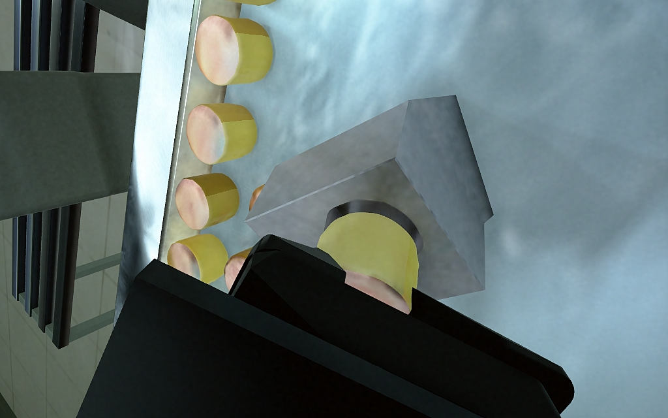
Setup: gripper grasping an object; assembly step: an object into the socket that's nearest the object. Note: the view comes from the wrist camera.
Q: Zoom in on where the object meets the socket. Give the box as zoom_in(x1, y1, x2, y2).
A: zoom_in(300, 160, 480, 340)
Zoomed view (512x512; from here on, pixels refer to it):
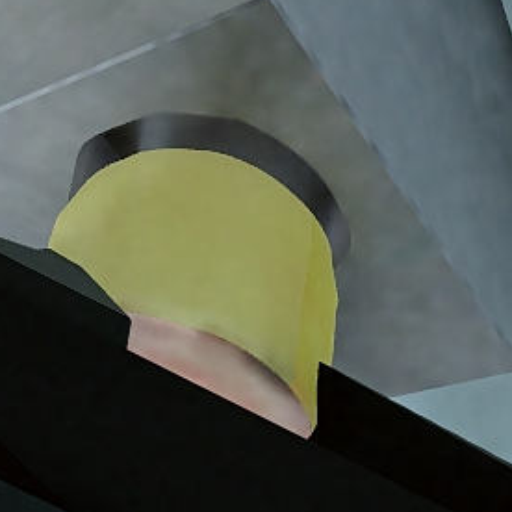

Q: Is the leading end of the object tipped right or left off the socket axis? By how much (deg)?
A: 0°

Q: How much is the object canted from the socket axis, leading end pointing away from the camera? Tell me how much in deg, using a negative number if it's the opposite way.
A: +1

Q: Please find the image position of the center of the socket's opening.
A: (205, 218)

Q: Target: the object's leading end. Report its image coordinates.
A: (201, 231)

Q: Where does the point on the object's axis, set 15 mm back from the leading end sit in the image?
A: (181, 312)

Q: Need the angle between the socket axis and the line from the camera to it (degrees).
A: 46

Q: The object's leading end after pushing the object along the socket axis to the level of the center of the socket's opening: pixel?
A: (204, 219)

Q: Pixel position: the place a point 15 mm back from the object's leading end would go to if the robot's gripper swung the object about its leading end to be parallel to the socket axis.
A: (181, 312)
